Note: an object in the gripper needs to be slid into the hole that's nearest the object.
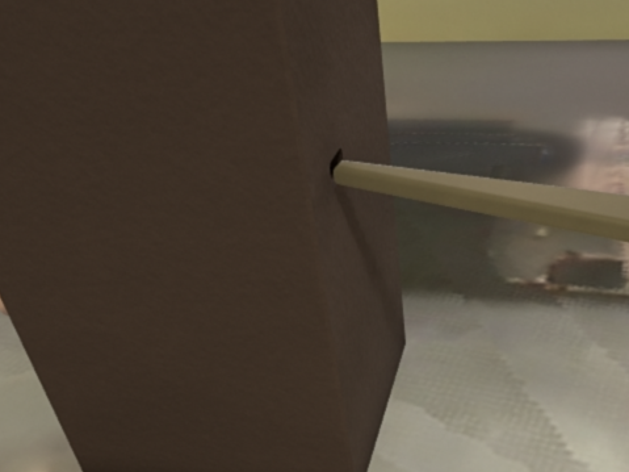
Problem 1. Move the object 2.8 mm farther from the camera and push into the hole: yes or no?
No. Tilt the object's tail end 7.5° up in the image and 8.4° farther from the camera, pivoting on its leading end. Roll it 4.9° clockwise, as seen from its tail end. Then make that move, and push it straight in.

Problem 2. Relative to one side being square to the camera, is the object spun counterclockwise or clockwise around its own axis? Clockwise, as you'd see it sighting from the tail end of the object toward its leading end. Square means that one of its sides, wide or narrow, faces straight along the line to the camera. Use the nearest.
Counterclockwise
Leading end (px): [337, 171]
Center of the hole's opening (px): [337, 168]
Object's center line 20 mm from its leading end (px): [488, 195]
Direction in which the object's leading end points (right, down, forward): [-0.93, -0.21, 0.30]

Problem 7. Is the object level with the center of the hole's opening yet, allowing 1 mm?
Yes
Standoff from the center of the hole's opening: 0.9 mm
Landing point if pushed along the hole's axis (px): [330, 171]
